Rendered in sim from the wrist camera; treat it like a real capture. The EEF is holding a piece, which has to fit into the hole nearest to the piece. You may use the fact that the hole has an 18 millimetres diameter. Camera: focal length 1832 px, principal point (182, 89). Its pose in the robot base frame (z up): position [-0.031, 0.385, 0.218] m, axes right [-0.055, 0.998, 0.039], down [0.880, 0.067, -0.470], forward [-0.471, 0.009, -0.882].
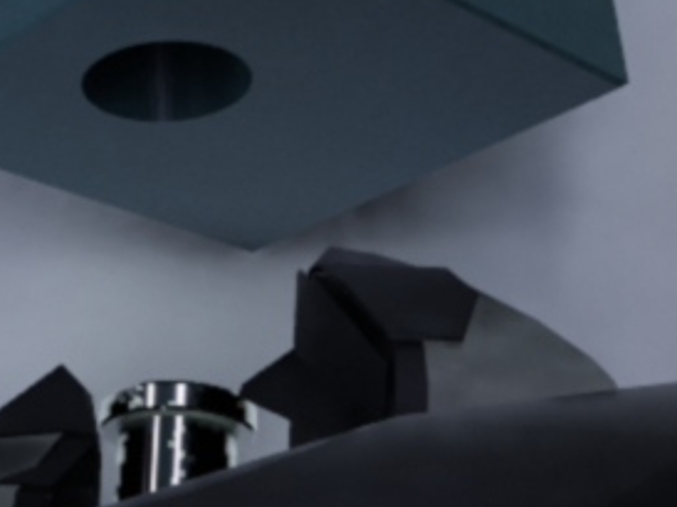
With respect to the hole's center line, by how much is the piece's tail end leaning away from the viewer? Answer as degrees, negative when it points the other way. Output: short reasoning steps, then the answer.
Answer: If it were straight, the piece would be seen about 72° from end-on
It's seen about 71° from end-on
Its tail end leans 72 - 71 = 1° toward the viewer, so its leading end points away from the viewer
=> -1
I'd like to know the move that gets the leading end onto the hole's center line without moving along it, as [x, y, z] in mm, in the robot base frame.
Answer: [0.0, 0.0, 7.6]
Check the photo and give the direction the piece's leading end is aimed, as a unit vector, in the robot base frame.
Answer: [-1.00, -0.01, -0.02]
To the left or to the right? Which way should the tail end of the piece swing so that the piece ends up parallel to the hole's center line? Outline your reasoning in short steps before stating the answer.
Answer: Leading end at (178, 406)
10 mm back along its center line: (174, 503)
If it were straight, that would be at (183, 504)
The difference has a component of 9.4 px to the left
At about 10.17 px/mm, that's 9.4 / 10.17 = 0.9 mm
Its tail end leans asin(0.9 / 10) = 5° that way, so its leading end points to the right
=> right
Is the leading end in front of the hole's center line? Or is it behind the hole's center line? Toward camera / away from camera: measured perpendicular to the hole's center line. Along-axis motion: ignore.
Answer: behind
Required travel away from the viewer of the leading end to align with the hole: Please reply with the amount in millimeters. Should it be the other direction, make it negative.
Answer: -7.6
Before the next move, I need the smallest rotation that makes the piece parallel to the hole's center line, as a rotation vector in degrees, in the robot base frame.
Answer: [0, 1, 5]
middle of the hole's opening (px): (166, 83)
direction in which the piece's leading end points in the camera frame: [0.04, -0.87, 0.49]
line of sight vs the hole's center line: 62 deg
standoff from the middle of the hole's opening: 33.0 mm
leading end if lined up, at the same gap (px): (182, 381)
